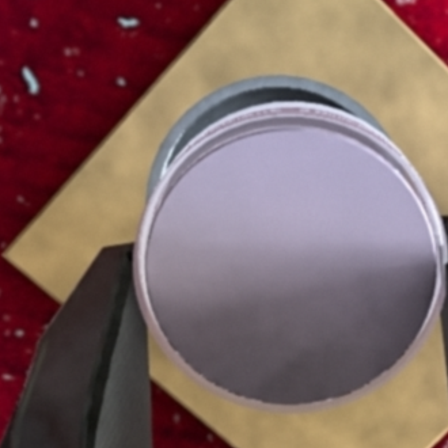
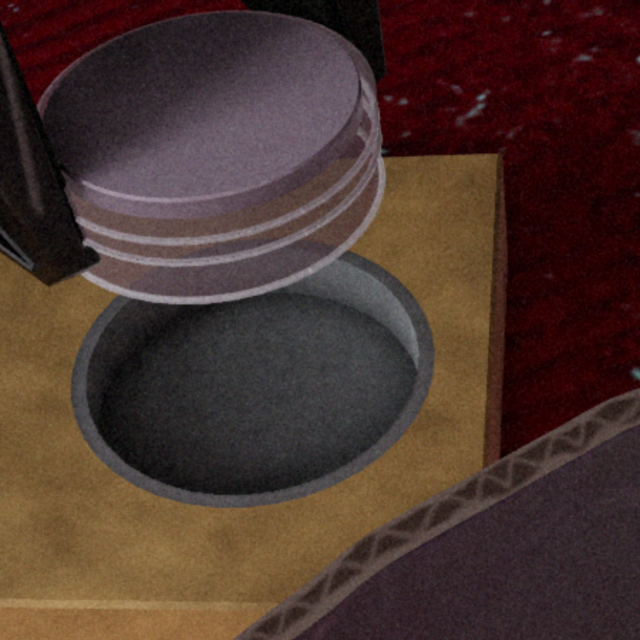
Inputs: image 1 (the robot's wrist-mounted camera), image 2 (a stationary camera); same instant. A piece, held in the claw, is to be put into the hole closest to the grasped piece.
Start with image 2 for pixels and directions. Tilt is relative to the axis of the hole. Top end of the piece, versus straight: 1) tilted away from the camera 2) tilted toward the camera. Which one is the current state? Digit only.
1
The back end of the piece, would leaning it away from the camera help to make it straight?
No
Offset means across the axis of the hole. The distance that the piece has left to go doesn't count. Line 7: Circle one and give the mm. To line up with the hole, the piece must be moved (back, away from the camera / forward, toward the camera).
Back, away from the camera, 0.7 mm
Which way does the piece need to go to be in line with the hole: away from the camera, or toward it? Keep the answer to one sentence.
It needs to go away from the camera.
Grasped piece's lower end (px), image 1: [290, 242]
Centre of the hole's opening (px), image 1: [277, 208]
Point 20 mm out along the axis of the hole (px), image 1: [283, 232]
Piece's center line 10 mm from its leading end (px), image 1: [290, 265]
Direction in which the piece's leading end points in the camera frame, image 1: [0.02, -0.28, 0.96]
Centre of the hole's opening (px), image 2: [250, 365]
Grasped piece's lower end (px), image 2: [216, 199]
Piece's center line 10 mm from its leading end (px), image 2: [204, 126]
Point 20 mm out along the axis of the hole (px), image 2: [228, 248]
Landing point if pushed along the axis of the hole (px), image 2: [248, 370]
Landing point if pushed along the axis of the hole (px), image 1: [280, 206]
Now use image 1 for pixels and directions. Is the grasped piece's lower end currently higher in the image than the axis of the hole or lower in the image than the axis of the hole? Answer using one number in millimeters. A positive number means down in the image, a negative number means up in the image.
-0.5
